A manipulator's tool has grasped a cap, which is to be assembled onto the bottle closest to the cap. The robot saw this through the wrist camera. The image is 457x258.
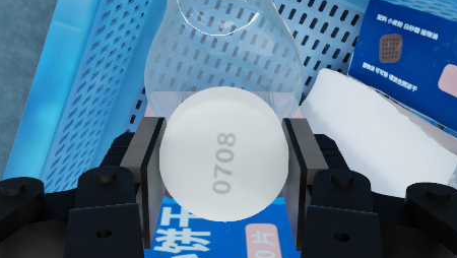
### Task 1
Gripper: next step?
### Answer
Tilt the cap's rear end 9.9° further from the camera, pivoting on its leading end. Shift the cap 2.7 mm nearer to the camera. Then push it straight on.
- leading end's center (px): (224, 142)
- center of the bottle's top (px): (226, 125)
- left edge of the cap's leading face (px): (165, 144)
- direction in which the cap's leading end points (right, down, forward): [0.03, -0.24, 0.97]
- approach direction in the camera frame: [0.01, -0.40, 0.92]
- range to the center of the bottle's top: 16.1 cm
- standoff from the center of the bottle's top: 6.0 mm
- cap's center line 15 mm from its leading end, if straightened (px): (224, 170)
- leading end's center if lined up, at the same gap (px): (226, 134)
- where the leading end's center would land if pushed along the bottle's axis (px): (223, 133)
